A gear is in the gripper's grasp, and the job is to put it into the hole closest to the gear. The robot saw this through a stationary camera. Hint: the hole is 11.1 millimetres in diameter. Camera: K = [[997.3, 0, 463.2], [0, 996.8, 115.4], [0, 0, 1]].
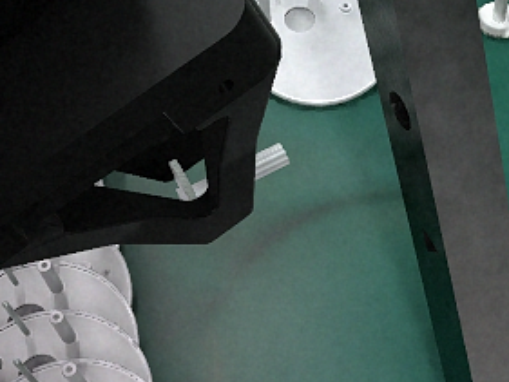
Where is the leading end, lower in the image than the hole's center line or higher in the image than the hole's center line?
higher

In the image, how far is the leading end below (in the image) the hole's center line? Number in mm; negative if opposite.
-1.8

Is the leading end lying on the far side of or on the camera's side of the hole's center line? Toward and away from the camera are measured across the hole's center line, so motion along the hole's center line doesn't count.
far side

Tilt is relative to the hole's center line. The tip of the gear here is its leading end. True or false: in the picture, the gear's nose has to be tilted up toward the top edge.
False
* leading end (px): [284, 153]
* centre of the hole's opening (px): [400, 110]
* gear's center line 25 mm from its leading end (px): [192, 198]
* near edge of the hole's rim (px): [406, 108]
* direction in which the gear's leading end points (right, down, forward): [0.84, -0.43, 0.33]
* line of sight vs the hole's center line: 72°
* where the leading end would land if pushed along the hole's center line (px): [394, 105]
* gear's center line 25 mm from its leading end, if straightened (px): [190, 193]
